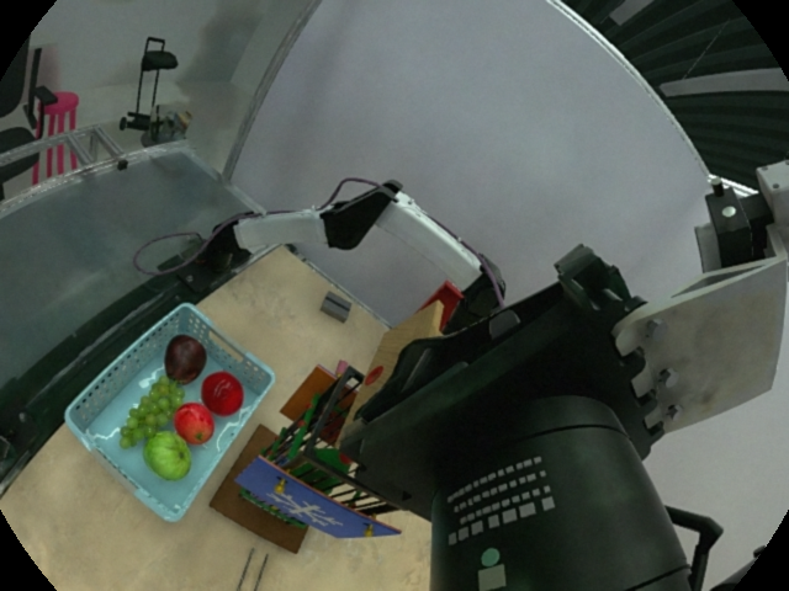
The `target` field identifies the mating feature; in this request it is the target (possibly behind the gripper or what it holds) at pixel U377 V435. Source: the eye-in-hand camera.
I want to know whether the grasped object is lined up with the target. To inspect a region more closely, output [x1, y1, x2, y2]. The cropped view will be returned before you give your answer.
[240, 290, 500, 550]
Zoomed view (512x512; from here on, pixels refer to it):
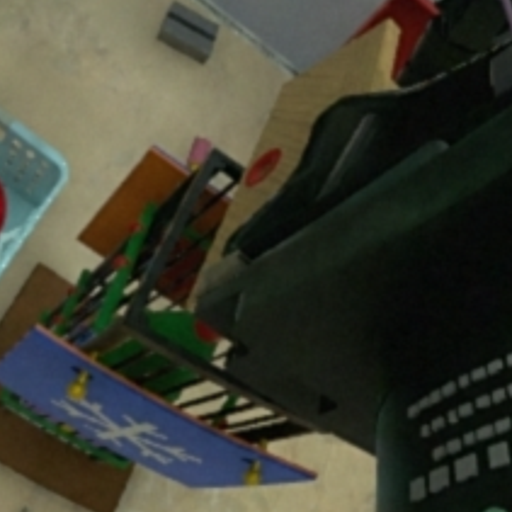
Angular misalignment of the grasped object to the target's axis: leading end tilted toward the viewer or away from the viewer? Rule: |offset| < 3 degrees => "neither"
toward
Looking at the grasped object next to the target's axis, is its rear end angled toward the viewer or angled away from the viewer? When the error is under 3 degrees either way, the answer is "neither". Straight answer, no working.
away
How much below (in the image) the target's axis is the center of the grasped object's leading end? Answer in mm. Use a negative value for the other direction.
+7
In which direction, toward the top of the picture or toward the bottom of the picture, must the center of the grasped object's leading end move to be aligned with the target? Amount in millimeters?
up, 7 mm
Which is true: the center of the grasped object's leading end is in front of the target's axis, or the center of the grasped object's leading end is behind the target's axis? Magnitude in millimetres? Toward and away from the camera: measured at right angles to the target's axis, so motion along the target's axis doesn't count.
behind, 5 mm
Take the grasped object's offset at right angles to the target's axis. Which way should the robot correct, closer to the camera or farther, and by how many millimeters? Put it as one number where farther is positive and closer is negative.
-5 mm
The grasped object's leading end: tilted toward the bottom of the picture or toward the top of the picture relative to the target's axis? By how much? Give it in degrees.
up, 9 degrees
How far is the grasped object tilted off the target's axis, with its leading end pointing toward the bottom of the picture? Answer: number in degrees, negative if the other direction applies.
-9
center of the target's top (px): (270, 286)
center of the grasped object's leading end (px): (342, 264)
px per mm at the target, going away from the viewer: 1.9
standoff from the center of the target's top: 38 mm
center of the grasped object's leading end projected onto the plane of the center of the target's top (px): (287, 295)
